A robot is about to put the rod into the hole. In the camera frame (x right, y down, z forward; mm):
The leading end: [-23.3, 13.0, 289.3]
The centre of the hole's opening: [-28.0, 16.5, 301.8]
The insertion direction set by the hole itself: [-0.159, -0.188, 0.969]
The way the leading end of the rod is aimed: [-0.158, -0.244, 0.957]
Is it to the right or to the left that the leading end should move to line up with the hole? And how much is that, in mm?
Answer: Left, 3 mm
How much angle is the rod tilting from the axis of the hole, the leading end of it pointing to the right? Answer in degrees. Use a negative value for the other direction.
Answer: 0.0
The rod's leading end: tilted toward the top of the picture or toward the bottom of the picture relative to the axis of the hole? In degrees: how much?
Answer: Up, 3.3°
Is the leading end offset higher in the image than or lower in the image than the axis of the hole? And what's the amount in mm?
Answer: Higher, 6 mm
